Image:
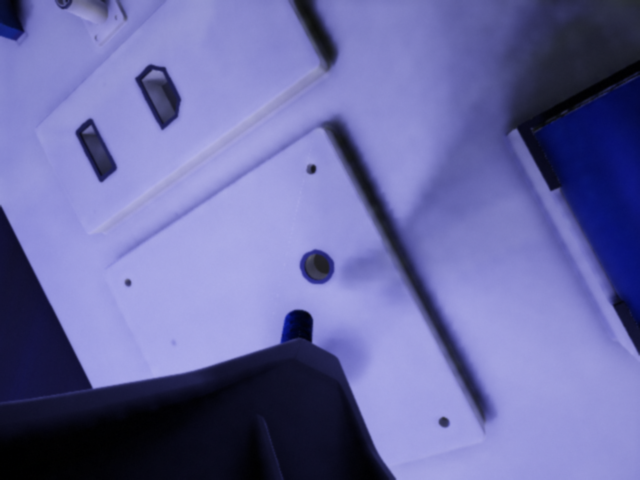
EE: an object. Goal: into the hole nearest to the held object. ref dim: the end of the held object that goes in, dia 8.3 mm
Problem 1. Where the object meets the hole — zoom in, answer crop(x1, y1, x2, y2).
crop(240, 230, 370, 360)
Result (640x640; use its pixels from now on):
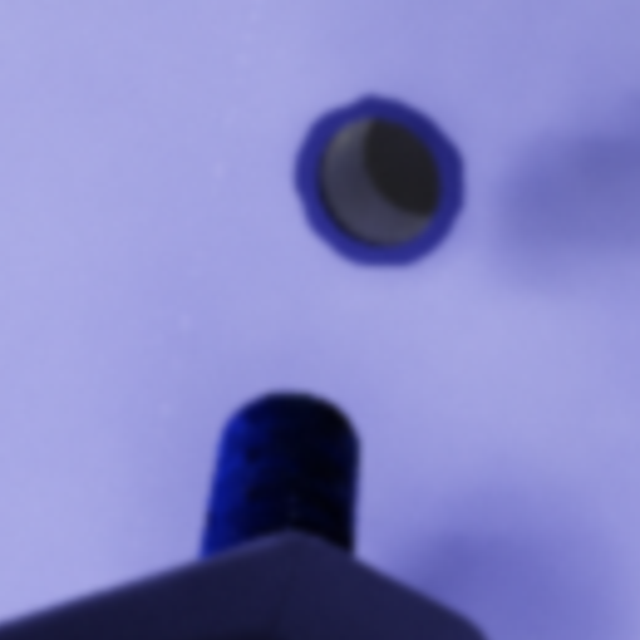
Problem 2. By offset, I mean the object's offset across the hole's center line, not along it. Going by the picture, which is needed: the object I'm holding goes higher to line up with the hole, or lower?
higher
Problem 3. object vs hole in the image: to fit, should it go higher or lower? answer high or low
high
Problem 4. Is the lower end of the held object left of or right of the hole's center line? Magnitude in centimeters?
Right, 0.12 cm
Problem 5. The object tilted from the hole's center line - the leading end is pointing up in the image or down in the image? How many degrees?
Up, 14°
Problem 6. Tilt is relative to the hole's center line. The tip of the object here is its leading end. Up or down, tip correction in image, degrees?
Down 14°
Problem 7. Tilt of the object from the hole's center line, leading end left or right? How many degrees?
Left, 17°
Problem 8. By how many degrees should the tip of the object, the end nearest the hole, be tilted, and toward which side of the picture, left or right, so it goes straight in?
17° to the right
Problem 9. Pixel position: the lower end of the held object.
(289, 446)
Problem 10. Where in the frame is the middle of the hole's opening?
(378, 183)
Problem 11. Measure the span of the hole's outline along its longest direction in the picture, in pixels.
132 px
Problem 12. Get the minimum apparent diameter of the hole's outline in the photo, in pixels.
120 px
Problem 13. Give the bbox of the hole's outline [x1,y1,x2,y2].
[317, 118, 440, 247]
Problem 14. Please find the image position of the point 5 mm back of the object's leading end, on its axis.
(282, 498)
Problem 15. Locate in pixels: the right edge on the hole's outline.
(441, 188)
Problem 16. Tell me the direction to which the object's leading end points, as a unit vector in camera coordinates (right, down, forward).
[0.03, -0.38, 0.92]
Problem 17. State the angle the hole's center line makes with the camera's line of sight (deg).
23°
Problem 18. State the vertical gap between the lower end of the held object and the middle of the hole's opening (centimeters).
1.89 cm
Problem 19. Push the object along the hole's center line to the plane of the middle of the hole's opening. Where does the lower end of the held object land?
(394, 351)
